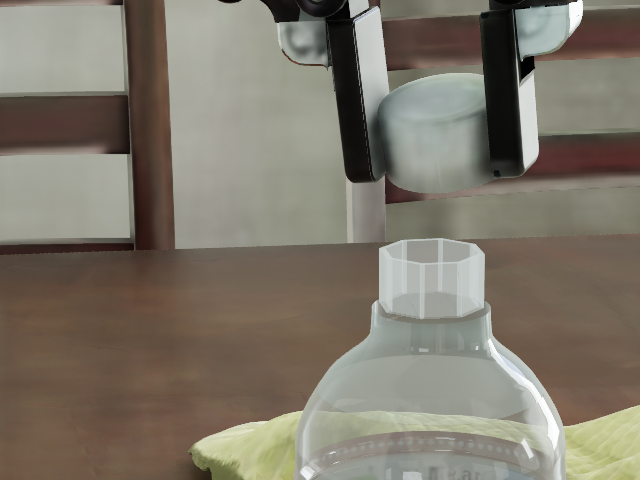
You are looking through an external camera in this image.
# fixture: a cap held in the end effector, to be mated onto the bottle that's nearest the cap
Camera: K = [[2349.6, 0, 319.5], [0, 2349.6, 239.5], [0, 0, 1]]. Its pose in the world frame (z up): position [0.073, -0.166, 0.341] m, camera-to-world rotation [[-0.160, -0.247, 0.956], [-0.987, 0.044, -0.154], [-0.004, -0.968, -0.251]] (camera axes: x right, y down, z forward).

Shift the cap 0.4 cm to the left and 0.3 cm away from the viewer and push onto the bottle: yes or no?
No. Swing the cap's top 8.9° to the right and 12.3° away from the viewer, pivoting on its leading end. Then make that move, and push it straight on.
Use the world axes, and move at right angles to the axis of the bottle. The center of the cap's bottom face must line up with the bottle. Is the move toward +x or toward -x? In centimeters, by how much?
0.4 cm +x
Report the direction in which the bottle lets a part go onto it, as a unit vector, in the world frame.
[0.00, 0.00, -1.00]
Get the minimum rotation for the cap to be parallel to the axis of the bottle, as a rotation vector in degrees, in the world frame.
[11, 10, 0]
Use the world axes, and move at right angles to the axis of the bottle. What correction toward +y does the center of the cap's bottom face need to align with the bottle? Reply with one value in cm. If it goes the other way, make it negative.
0.4
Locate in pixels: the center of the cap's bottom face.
(451, 164)
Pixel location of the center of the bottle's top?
(431, 251)
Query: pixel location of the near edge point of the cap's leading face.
(453, 192)
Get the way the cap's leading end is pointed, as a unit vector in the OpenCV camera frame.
[0.17, 0.88, 0.44]
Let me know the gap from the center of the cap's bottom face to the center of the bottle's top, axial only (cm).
2.1
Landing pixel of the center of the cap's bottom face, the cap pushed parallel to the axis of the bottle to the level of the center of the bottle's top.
(450, 254)
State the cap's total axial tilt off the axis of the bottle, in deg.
15.2
